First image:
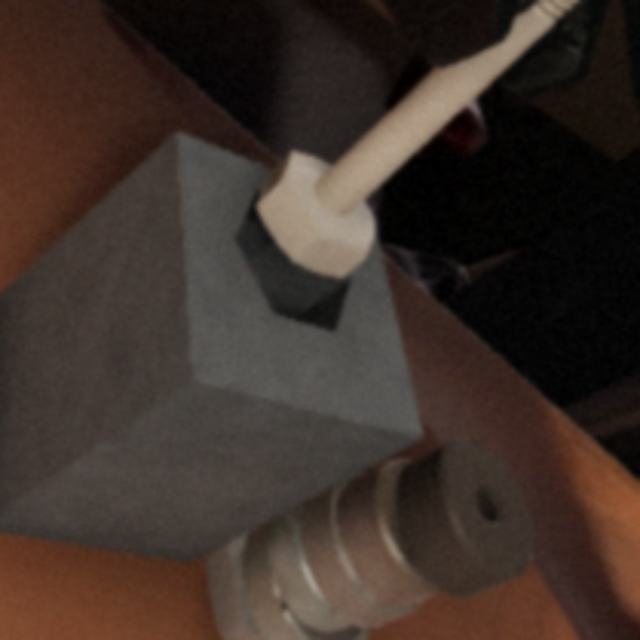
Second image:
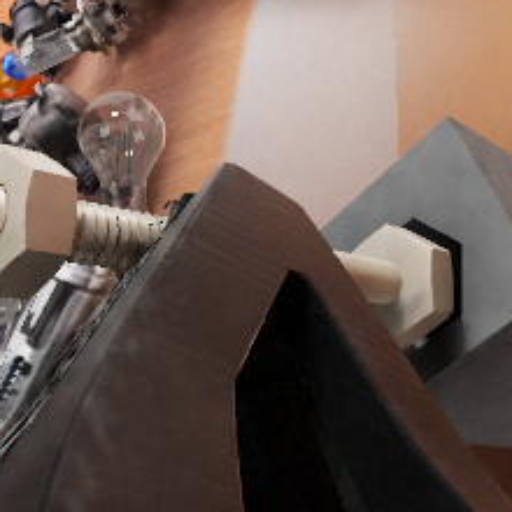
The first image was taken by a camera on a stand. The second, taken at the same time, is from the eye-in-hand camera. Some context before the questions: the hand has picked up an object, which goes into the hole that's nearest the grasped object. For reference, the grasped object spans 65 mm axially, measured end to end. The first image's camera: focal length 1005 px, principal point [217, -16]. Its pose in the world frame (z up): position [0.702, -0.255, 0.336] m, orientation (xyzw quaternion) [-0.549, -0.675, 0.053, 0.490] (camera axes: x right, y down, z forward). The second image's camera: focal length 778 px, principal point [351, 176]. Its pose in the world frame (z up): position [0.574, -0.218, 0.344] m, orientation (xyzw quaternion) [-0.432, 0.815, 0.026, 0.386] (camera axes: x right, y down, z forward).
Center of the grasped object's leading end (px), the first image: [301, 227]
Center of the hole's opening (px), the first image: [294, 259]
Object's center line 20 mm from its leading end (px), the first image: [401, 133]
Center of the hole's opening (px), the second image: [411, 283]
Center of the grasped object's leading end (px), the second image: [410, 287]
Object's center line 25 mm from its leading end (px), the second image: [297, 268]
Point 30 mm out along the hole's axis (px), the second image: [268, 237]
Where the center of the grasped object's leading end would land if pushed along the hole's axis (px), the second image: [424, 291]
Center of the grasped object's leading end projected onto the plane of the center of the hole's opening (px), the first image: [284, 240]

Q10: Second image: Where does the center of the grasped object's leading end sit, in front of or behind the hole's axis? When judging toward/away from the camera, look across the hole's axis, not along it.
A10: In front

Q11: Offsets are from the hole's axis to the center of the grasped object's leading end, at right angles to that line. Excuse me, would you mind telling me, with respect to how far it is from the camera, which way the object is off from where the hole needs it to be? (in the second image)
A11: Too near the camera

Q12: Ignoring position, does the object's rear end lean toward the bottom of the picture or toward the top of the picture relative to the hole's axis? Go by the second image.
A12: Down

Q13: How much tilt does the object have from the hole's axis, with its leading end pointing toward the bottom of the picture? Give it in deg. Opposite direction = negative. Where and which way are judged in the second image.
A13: -5

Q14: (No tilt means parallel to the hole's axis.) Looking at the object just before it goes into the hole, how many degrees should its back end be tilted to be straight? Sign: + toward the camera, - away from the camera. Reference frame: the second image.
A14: -5°
